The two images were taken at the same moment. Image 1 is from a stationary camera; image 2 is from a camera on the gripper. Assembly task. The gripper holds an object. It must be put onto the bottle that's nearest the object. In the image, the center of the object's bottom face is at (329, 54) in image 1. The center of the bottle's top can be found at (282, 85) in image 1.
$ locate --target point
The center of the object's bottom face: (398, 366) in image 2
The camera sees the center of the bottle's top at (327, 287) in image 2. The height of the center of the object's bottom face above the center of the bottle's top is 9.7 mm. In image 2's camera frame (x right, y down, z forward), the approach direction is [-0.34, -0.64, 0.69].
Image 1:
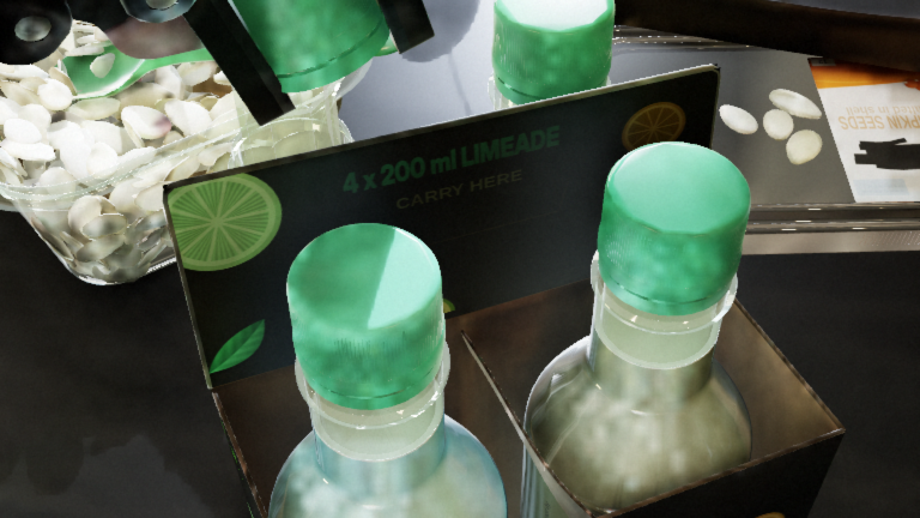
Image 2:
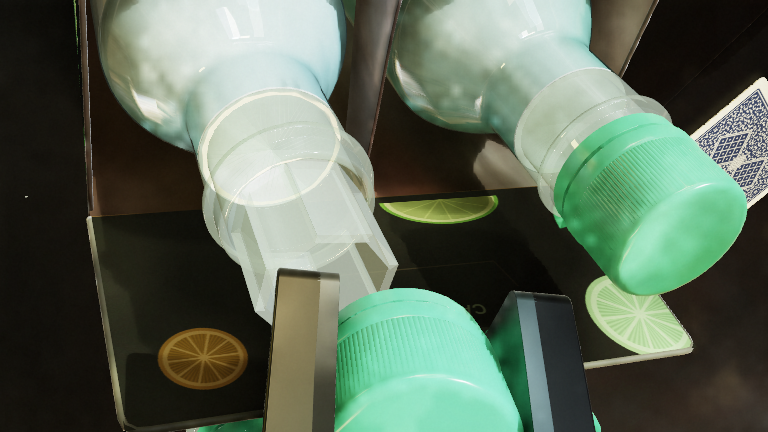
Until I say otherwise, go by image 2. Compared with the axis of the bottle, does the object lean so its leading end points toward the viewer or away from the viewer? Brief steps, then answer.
If it were straight, the object would be seen about 57° from end-on
It's seen about 35° from end-on
Its rear end leans 57 - 35 = 22° toward the viewer, so its leading end points away from the viewer
Final answer: Away

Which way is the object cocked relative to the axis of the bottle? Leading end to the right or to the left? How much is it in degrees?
Right, 7 deg

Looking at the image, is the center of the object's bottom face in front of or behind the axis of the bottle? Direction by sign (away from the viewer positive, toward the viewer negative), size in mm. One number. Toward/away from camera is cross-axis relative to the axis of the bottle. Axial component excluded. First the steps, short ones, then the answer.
Image 2: leading end at (398, 366), bottle at (327, 287)
Image 1: leading end at (329, 54), bottle at (282, 85)
Let g be the gap along the axis, d the offset away from image 2's camera, and s the offset to the right in image 2
s ≈ 4.5 mm
In image 2 it looks 13.6 mm out along the axis: 0.76 g + 0.65 d - 0.02 s = 13.6
In image 1 it looks 4.4 mm out along the axis: 0.79 g - 0.5 d + 0.35 s = 4.4
Solving: g = 9.7 mm, d = 9.7 mm
Final answer: 9.7

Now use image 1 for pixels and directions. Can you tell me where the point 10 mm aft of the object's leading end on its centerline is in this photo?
(305, 7)

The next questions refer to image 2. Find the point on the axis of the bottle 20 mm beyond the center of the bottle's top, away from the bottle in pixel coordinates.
(377, 407)

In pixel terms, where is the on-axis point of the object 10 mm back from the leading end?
(409, 412)

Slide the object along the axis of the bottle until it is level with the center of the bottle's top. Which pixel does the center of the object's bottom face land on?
(375, 314)

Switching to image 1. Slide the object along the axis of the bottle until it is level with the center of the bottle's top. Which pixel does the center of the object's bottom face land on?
(334, 96)

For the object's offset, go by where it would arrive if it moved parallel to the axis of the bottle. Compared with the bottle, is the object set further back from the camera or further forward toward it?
Further forward

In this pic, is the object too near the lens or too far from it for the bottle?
Too near
